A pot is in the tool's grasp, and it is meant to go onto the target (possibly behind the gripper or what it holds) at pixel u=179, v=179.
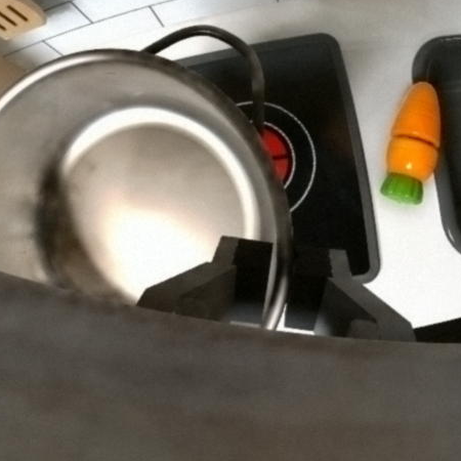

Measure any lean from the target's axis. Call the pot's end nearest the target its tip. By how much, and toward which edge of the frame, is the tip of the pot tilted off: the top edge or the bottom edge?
5° toward the top edge
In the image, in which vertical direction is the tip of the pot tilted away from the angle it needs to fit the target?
Up
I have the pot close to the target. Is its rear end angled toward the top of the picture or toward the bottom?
Bottom
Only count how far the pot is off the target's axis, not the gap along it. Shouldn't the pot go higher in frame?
Yes
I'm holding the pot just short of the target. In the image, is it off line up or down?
down
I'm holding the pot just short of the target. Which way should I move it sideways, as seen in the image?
Left.
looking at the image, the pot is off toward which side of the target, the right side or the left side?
the right side
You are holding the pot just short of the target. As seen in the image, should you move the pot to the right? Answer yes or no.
No
